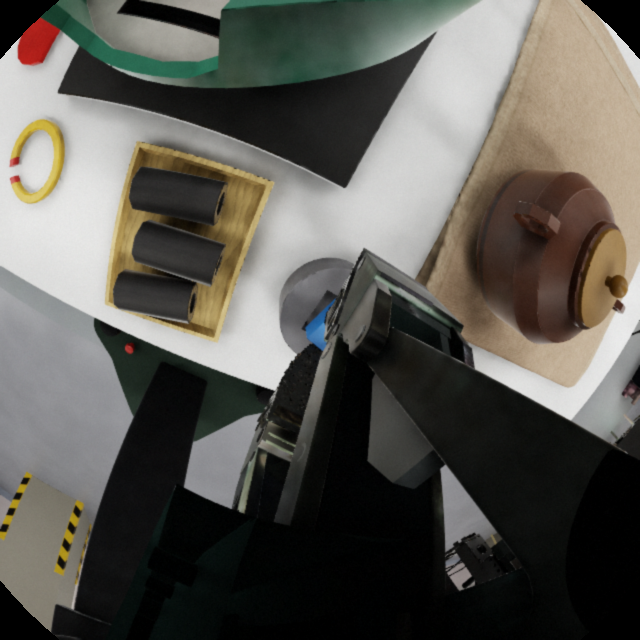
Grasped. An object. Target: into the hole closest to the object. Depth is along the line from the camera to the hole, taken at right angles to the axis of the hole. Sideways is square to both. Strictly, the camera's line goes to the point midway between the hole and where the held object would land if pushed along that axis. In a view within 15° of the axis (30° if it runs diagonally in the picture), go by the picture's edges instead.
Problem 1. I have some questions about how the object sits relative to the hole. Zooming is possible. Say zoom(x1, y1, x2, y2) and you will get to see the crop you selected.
zoom(280, 250, 390, 360)
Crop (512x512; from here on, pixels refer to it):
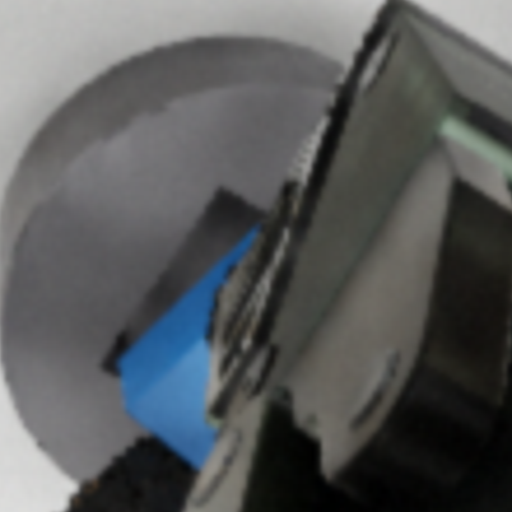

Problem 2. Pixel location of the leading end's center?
[265, 352]

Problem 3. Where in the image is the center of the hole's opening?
[251, 327]

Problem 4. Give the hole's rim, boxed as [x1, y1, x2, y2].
[98, 186, 401, 453]

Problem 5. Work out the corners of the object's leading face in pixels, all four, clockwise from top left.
[116, 359], [268, 213], [408, 345], [261, 478]

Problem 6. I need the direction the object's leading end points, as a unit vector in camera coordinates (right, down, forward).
[-0.10, -0.43, 0.90]

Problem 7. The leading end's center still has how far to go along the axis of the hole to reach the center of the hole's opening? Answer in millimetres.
9.1 mm

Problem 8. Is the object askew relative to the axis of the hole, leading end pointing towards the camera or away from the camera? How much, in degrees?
Away, 3 degrees

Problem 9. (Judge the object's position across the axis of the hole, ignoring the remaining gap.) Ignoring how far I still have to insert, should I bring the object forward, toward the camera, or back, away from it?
I should bring it back.

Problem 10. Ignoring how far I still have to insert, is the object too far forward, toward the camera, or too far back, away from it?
It's too far forward.

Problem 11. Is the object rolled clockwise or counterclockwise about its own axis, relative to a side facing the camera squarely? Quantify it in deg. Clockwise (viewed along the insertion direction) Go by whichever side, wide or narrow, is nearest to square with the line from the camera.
Counterclockwise, 27 degrees

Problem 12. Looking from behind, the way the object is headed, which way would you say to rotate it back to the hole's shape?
Counterclockwise.
